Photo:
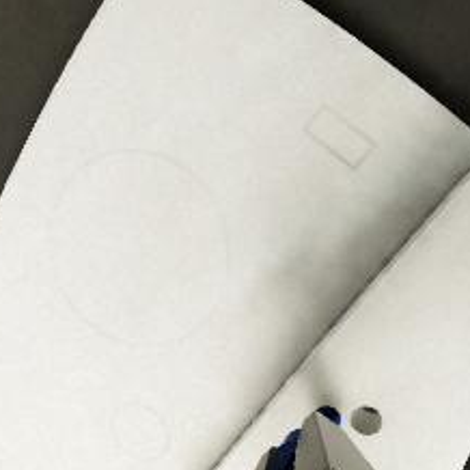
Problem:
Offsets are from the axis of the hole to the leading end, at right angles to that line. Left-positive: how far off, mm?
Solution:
10.3 mm
